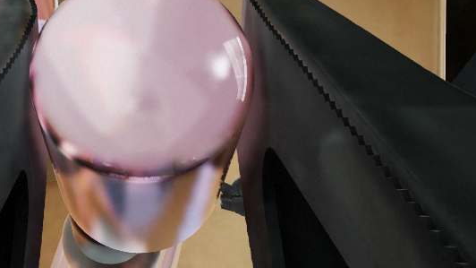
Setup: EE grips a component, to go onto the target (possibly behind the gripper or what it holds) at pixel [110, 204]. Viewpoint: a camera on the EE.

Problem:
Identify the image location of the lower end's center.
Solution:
[141, 172]

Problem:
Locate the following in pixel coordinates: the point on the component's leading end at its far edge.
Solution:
[140, 96]

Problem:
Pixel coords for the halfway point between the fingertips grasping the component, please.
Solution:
[142, 34]

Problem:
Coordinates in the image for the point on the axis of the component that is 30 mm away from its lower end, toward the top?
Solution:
[143, 65]

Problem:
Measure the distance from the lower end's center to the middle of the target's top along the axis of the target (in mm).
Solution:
17.9 mm

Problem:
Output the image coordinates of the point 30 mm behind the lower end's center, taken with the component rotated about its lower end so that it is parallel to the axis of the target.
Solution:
[148, 45]

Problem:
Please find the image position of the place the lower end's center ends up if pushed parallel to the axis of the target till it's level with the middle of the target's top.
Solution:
[138, 218]

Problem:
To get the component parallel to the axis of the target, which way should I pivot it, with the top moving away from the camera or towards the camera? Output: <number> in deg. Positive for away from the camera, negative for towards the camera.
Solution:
4

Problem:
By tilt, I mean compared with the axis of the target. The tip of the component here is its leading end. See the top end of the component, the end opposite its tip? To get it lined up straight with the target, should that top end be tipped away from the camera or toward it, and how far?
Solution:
Away from the camera, 4 degrees.

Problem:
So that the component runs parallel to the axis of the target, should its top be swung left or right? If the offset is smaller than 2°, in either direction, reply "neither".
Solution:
neither

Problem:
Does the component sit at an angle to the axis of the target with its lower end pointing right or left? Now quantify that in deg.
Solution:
right, 1°

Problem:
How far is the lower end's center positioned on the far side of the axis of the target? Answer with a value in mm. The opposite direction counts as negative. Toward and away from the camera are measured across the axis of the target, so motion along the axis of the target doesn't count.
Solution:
-2.1

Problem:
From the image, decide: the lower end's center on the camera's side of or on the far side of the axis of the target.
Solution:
camera's side

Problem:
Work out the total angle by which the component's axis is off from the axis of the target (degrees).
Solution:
4°
